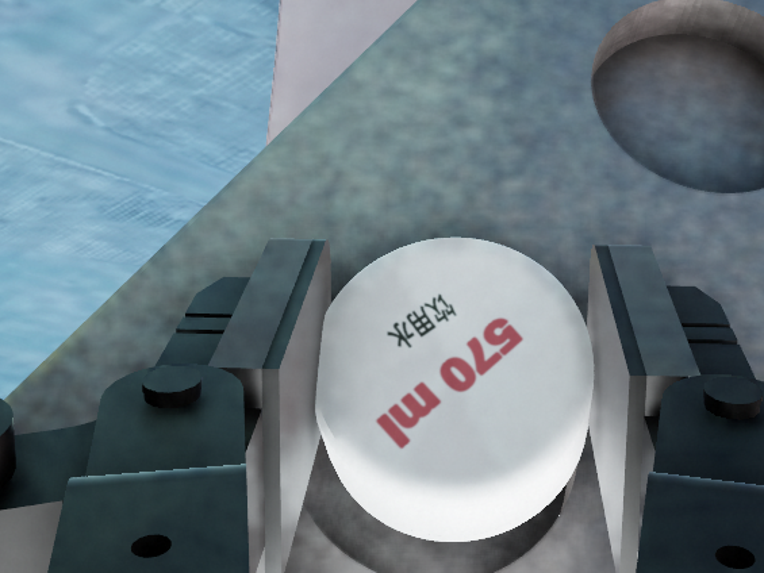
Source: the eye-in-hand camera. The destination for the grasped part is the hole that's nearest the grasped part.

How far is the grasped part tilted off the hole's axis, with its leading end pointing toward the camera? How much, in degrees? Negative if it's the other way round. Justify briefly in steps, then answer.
Leading end at (456, 412)
10 mm back along its center line: (452, 382)
If it were straight, that would be at (462, 382)
The difference has a component of 1.8 px toward the camera
At about 8.13 px/mm, that's 1.8 / 8.13 = 0.2 mm
Its rear end leans asin(0.2 / 10) = 1° that way, so its leading end points away from the camera
So: -1

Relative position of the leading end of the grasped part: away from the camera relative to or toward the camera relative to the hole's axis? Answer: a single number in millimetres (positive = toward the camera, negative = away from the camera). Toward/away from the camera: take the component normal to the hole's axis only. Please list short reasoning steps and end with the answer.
Leading end at (456, 412), hole at (435, 434)
Gap along the axis ≈ 5.7 mm
Pushed straight in, it lands at (453, 428)
Its miss has a component of 9.4 px away from the camera
Scale that way ≈ 7.69 px/mm
Offset = 9.4 / 7.69 = 1.2 mm
So: -1.2

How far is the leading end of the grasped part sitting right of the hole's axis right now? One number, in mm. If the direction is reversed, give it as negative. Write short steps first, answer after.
Leading end at (456, 412), hole at (435, 434)
Gap along the axis ≈ 5.7 mm
Pushed straight in, it lands at (453, 428)
Its miss has a component of 16.1 px right
Scale that way ≈ 7.85 px/mm
Offset = 16.1 / 7.85 = 2.1 mm
So: 2.1

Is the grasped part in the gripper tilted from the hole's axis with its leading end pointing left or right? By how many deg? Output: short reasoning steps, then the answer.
Leading end at (456, 412)
10 mm back along its center line: (452, 382)
If it were straight, that would be at (462, 382)
The difference has a component of 9.8 px left
At about 8.49 px/mm, that's 9.8 / 8.49 = 1.2 mm
Its rear end leans asin(1.2 / 10) = 7° that way, so its leading end points right
So: Right, 7 degrees
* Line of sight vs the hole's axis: 19 degrees
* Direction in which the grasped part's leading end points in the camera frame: [0.03, 0.58, 0.81]
